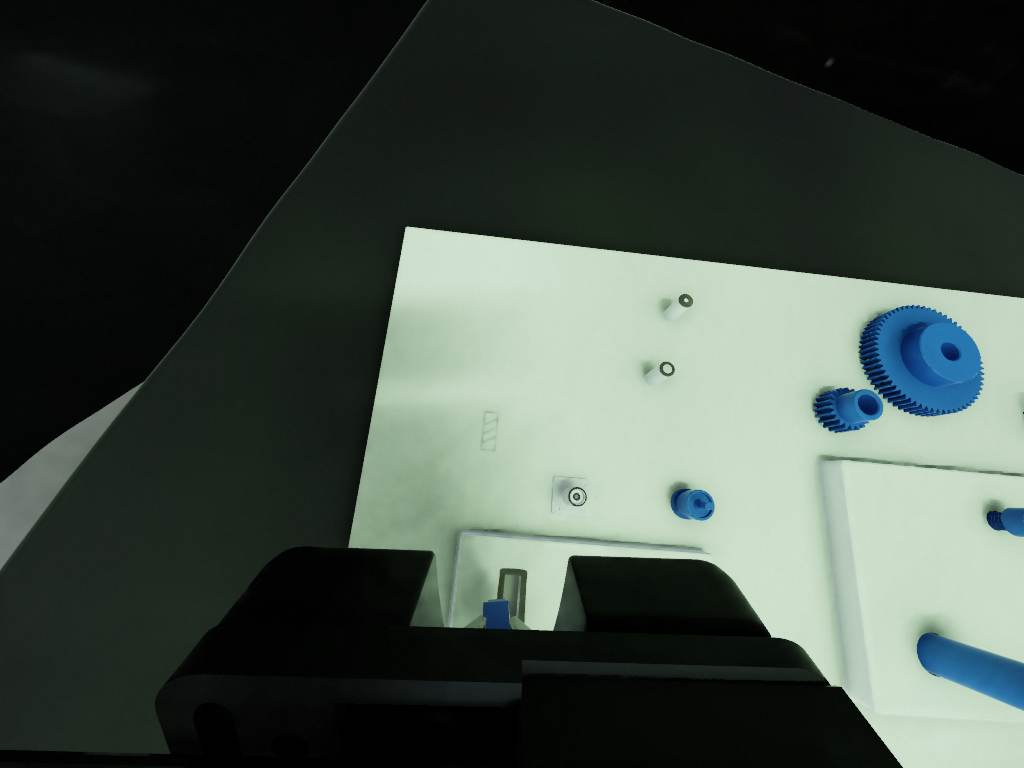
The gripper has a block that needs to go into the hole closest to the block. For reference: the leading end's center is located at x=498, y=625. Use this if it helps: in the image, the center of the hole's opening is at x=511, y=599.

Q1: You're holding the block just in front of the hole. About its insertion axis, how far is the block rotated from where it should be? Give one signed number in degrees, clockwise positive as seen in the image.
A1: -9°

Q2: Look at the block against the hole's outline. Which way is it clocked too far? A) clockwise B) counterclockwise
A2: B

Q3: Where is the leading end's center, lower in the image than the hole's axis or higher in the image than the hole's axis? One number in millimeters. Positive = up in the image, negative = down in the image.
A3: -6

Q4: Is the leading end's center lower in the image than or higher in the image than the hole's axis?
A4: lower

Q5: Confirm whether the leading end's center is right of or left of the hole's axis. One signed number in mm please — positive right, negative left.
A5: -6

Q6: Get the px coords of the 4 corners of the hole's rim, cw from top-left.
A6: x=504, y=574, x=521, y=575, x=518, y=625, x=500, y=623

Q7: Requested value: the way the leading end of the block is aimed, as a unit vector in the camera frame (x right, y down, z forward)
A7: [-0.02, 0.29, 0.96]

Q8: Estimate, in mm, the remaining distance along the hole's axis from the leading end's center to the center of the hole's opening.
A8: Can't tell exactly from nearly end-on: roughly 12 to 32 mm. A side view would settle it.

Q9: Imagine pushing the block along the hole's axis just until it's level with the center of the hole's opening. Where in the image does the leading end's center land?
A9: x=496, y=614
